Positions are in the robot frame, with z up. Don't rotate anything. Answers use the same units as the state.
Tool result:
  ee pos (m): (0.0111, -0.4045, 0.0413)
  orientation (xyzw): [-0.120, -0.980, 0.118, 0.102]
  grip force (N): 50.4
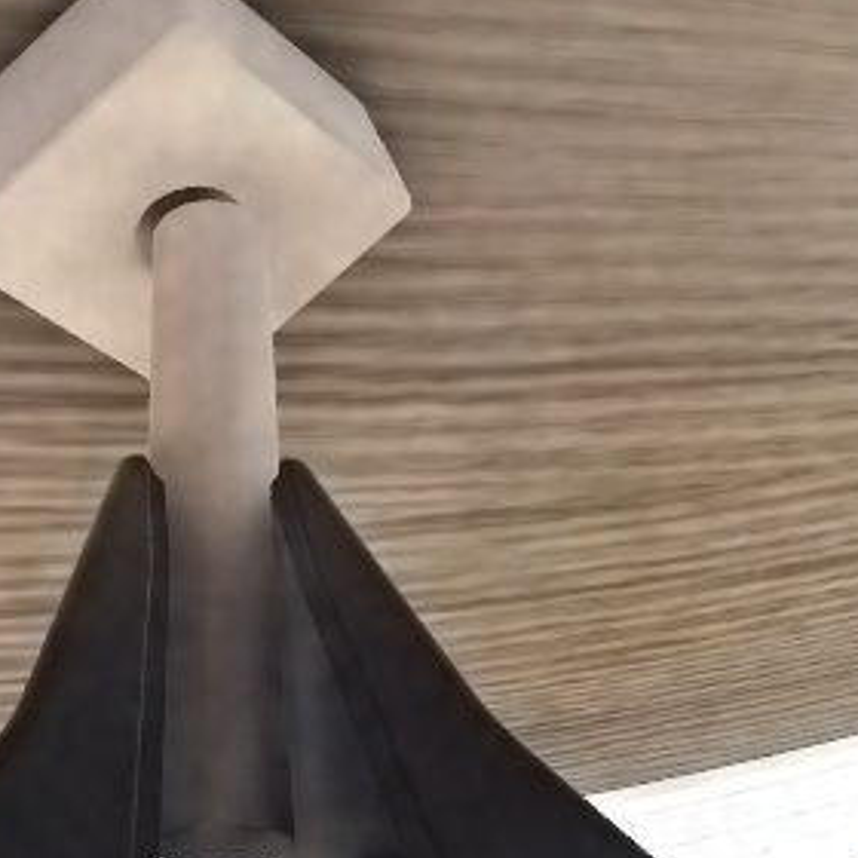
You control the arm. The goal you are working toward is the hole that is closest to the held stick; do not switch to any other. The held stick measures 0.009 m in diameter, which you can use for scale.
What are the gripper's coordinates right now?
(0.0111, -0.4045, 0.0413)

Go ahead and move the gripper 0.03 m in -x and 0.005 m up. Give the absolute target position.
(-0.0189, -0.4045, 0.0463)

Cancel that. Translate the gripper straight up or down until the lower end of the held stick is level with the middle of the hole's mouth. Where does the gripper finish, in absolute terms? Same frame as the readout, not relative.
(0.0111, -0.4045, 0.0357)
